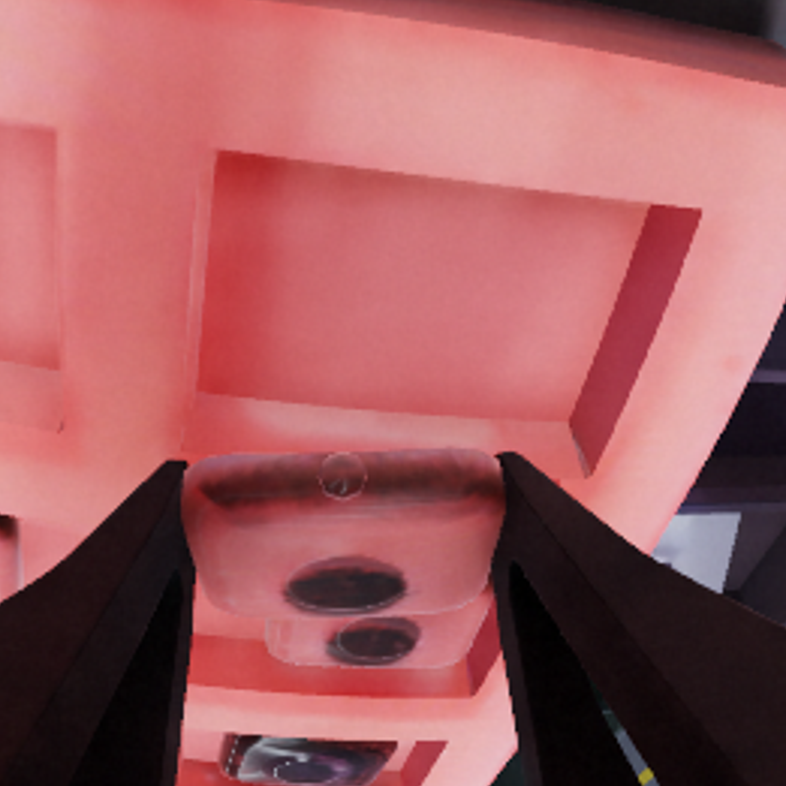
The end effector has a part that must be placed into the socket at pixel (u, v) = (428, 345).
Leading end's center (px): (342, 518)
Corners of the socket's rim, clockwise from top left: (199, 145), (705, 206), (590, 480), (178, 452)
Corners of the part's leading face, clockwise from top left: (174, 447), (507, 437), (477, 566), (209, 574)
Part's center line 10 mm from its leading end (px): (344, 580)
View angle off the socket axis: 38.7 degrees
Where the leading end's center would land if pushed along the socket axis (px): (341, 479)
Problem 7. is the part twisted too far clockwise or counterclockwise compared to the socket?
counterclockwise
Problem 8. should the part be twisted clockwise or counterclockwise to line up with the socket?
clockwise
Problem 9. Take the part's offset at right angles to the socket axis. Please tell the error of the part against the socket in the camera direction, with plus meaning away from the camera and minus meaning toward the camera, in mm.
+23 mm
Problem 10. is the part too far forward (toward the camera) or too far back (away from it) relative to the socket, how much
too far back, 23 mm
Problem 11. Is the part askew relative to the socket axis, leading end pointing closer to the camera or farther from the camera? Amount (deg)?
Closer, 8.7 degrees
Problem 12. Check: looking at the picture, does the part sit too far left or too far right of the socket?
Too far left
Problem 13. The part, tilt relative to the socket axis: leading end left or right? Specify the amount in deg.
Right, 1.0 degrees
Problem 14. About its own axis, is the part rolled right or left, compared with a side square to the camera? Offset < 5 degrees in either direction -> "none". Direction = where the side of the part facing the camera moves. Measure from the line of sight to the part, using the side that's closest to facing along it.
none
